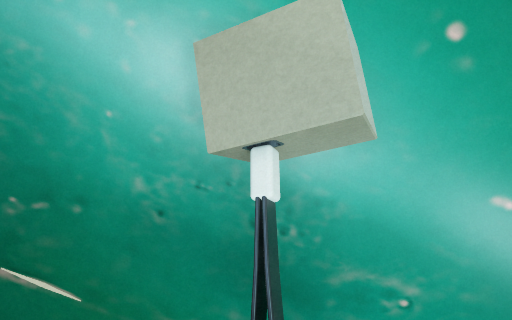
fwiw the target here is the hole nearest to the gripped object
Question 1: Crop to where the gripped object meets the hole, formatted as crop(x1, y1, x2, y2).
crop(200, 120, 310, 230)
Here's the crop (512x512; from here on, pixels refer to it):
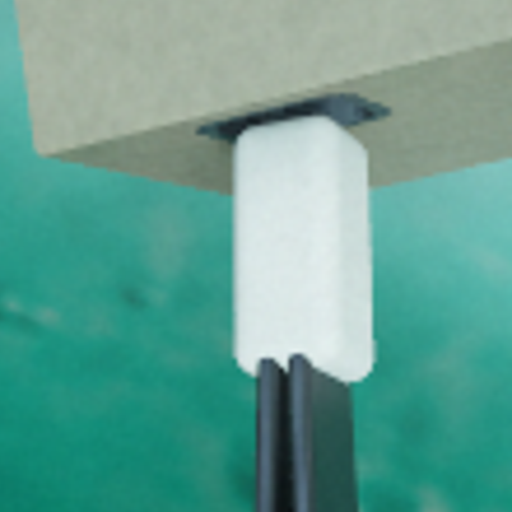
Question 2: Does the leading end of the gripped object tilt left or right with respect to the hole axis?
Right
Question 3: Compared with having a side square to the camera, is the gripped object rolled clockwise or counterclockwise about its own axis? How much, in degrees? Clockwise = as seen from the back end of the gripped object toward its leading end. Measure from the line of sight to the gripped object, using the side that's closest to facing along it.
Counterclockwise, 24°
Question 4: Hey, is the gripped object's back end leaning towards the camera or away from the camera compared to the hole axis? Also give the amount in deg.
Towards, 10°
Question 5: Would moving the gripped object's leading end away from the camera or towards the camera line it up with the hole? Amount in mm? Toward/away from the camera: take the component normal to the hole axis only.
Away, 0.1 mm
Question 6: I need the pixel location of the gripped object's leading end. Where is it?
(301,132)
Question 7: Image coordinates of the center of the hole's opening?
(295,121)
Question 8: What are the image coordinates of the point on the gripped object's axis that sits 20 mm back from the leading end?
(305,392)
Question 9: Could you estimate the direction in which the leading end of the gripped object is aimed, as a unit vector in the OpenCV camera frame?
[-0.01, -0.95, 0.33]
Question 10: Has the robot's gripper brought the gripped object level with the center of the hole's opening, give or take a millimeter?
Yes
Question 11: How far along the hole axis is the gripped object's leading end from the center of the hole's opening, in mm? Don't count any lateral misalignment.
0.9 mm
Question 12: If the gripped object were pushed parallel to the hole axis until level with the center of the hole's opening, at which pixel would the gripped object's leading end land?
(299,120)
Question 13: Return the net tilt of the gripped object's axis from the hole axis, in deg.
13°
